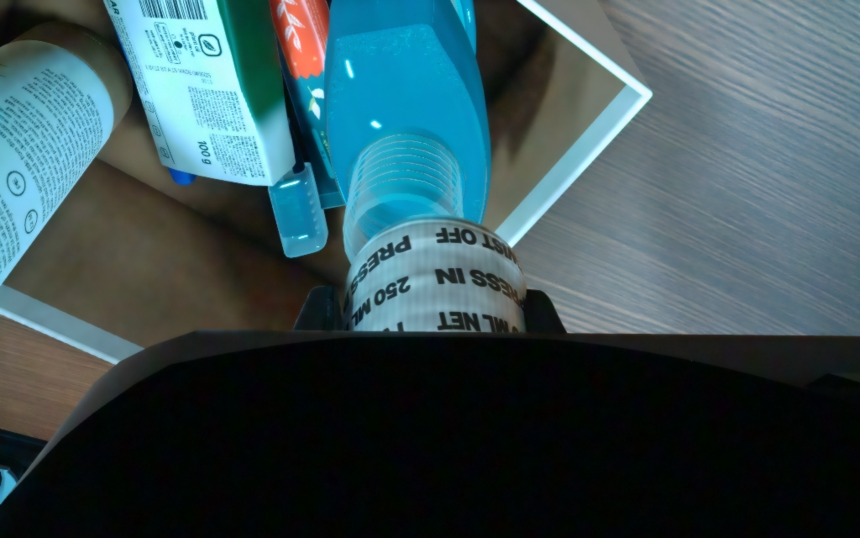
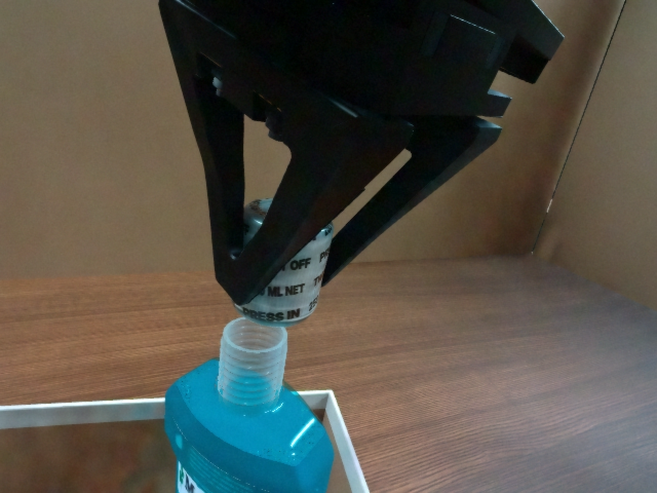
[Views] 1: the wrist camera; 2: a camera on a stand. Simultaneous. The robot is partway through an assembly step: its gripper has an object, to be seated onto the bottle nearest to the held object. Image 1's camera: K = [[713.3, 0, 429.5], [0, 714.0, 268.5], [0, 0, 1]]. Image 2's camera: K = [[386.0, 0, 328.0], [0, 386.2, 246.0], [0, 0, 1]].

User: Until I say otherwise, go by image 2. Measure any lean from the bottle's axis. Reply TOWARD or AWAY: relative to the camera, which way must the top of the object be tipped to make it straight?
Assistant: AWAY
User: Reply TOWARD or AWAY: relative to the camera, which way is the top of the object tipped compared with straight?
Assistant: TOWARD
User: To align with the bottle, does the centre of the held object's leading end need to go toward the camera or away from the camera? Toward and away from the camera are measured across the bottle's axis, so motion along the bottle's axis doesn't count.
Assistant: Toward
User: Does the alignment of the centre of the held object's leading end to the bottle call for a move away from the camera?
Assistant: No
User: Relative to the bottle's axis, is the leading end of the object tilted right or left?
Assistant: Left
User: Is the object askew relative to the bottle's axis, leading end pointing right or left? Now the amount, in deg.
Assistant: Left, 4°
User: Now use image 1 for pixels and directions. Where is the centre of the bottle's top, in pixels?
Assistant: x=402, y=244
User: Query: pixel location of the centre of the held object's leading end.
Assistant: x=435, y=275
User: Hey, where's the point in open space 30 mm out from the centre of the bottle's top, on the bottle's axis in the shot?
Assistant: x=394, y=348
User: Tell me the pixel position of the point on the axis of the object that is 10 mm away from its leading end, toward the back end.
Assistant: x=435, y=313
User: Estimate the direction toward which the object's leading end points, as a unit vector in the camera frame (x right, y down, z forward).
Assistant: [0.00, -0.67, 0.75]
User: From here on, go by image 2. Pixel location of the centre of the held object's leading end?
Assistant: x=272, y=303
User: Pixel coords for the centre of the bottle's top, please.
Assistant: x=255, y=333
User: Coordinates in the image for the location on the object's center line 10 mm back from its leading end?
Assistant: x=276, y=280
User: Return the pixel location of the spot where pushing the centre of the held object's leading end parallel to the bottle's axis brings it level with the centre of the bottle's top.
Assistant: x=269, y=327
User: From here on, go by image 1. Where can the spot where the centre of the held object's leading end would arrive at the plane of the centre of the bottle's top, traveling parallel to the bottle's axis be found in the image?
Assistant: x=435, y=243
